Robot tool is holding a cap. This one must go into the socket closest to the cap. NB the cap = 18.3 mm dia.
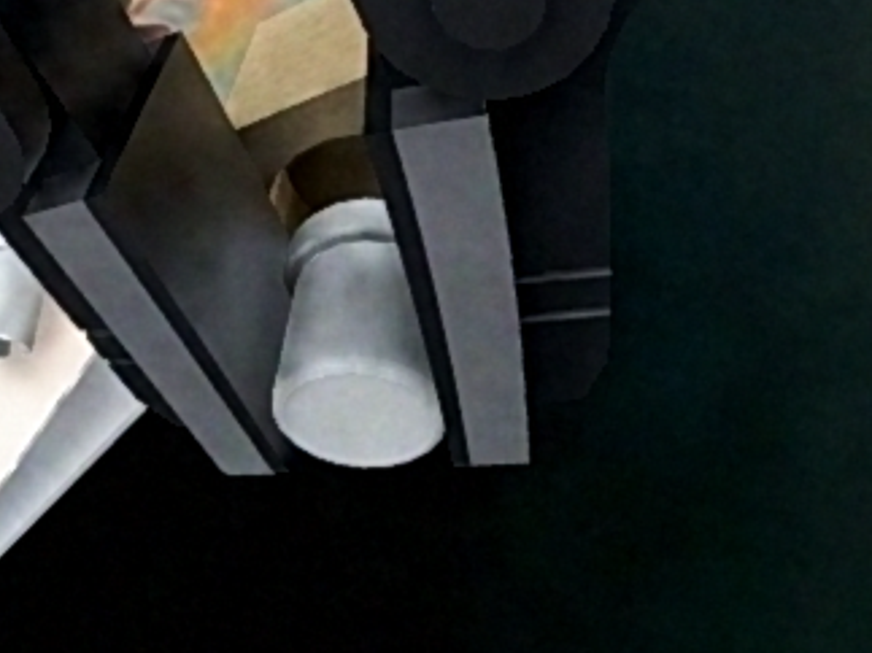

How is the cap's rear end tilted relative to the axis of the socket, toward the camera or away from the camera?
Toward
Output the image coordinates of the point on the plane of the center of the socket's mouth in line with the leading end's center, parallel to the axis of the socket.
(377, 245)
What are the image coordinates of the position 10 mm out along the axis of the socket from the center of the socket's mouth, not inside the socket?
(364, 294)
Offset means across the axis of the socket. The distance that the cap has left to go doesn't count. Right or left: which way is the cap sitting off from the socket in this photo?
right
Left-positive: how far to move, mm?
0.8 mm
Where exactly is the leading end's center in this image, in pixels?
(375, 269)
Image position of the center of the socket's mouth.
(372, 224)
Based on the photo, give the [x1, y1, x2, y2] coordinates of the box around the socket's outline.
[267, 133, 480, 298]
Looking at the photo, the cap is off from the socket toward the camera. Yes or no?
No
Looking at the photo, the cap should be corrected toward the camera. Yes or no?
Yes
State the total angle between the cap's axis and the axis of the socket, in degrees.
2 degrees
